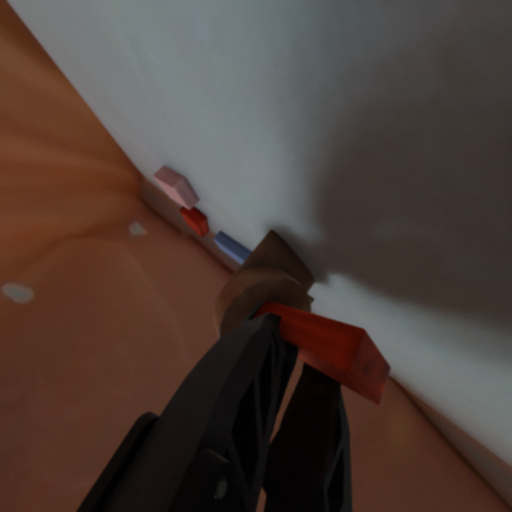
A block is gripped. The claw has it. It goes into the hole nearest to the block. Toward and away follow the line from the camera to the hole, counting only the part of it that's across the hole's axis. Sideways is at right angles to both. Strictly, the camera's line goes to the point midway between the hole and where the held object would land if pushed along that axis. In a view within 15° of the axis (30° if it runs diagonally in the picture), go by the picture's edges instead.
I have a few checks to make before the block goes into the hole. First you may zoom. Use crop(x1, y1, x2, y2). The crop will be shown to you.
crop(180, 202, 490, 512)
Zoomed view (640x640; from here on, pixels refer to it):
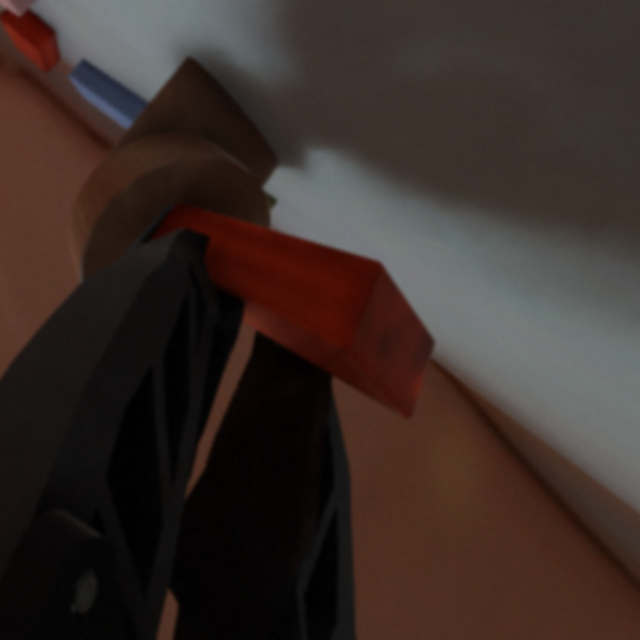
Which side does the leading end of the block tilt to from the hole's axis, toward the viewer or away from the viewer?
Away
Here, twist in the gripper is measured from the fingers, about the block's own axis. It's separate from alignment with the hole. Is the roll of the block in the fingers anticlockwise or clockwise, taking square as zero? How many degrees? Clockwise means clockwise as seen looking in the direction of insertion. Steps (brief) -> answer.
Across its leading end, its midline runs from (173, 273) to (202, 229)
Square in the fingers, that would run from (173, 273) to (203, 230)
So it's rolled about 2° anticlockwise
=> Anticlockwise, 2°
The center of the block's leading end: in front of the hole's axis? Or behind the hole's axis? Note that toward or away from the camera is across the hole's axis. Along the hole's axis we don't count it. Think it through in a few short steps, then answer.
Leading end at (188, 251), hole at (184, 251)
Gap along the axis ≈ 3.6 mm
Pushed straight in, it lands at (183, 243)
Its miss has a component of 6.9 px toward the viewer
Scale that way ≈ 2.45 px/mm
Offset = 6.9 / 2.45 = 2.8 mm
=> In front
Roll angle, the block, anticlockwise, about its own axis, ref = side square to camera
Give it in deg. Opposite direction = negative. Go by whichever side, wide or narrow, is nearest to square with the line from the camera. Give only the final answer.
-17
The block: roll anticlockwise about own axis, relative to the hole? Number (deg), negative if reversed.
-8
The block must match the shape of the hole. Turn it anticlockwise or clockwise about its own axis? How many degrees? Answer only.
Anticlockwise, 8°
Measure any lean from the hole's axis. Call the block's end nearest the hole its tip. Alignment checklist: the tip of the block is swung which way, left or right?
left
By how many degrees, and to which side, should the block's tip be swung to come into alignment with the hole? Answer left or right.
20 degrees, right
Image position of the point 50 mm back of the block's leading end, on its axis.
(350, 322)
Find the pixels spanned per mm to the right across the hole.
3.3
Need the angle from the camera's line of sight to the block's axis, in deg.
41°
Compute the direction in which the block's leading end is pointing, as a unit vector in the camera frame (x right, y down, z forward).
[-0.54, 0.02, 0.84]
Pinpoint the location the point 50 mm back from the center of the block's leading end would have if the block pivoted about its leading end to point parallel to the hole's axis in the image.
(305, 419)
